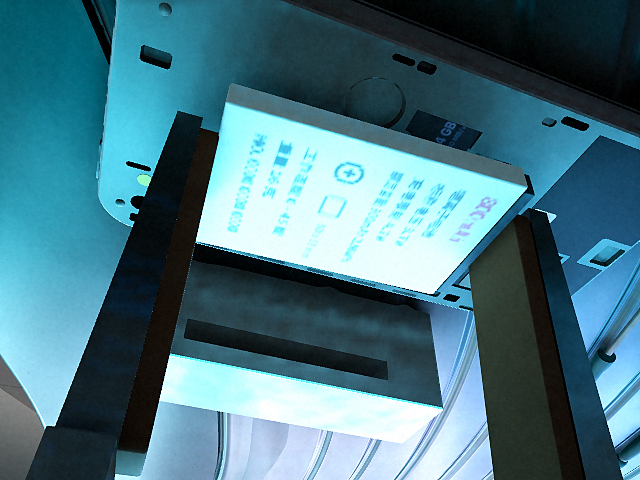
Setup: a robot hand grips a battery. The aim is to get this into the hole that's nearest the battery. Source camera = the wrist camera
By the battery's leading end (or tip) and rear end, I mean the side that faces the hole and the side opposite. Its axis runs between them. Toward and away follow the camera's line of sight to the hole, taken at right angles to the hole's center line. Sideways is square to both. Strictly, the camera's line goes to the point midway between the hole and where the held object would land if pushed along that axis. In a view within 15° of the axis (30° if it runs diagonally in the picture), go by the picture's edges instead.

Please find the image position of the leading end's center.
[323, 261]

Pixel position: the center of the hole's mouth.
[291, 350]

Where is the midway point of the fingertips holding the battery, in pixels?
[359, 200]

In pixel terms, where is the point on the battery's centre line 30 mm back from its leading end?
[384, 153]

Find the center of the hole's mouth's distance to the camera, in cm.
13.4 cm

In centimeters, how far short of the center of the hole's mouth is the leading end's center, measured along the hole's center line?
3.45 cm

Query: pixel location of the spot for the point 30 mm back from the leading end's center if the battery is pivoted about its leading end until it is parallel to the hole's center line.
[390, 148]

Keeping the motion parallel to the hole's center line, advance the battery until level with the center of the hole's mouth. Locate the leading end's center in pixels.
[273, 347]

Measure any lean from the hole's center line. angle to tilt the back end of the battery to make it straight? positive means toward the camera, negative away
-4°

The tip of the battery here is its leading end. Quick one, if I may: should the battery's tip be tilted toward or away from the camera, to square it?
Toward

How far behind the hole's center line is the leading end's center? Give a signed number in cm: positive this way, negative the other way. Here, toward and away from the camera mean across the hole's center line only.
-0.21

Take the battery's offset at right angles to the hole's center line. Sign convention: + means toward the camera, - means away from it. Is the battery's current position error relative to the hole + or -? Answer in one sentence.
The error is +.
